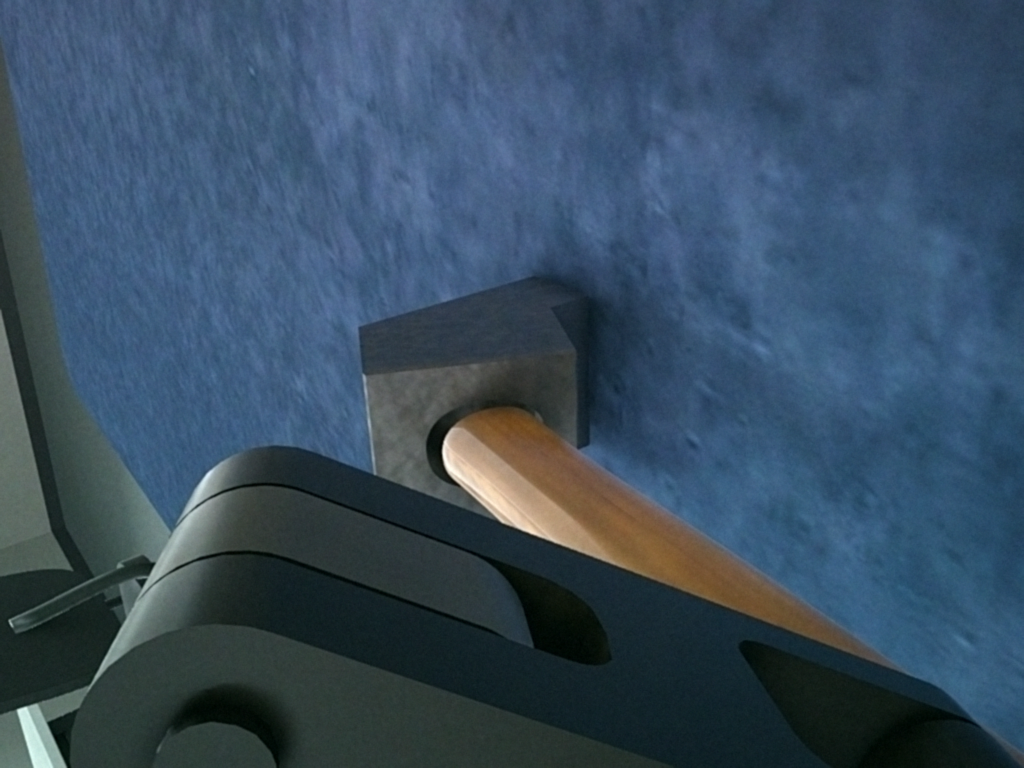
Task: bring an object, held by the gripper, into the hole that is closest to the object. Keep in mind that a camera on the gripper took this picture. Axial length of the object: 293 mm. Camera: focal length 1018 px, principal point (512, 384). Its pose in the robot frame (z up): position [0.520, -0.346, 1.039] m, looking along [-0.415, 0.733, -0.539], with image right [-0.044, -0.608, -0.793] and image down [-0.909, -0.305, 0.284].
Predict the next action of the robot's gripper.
Tilt the object's tail end 13° to the left and 7° further from the camera, pivoting on its leading end. Move the object 2.5 mm further from the camera. Then guide it straight in.
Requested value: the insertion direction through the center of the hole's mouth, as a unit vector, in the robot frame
[0.00, 0.89, -0.46]
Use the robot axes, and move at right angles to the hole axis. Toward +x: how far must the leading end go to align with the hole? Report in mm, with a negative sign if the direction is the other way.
-2.7
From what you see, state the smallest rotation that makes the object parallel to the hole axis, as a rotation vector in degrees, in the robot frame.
[-11, -5, -9]
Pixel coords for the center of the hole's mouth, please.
(487, 444)
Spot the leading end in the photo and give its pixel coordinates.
(490, 444)
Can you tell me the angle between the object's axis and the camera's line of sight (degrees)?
25°
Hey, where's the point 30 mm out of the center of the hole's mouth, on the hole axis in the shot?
(505, 502)
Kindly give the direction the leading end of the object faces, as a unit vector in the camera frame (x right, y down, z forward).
[-0.34, -0.22, 0.91]
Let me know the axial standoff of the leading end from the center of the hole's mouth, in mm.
5.3 mm
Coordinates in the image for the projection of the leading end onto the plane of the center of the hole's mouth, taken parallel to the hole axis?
(487, 435)
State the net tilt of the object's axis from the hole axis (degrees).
15°
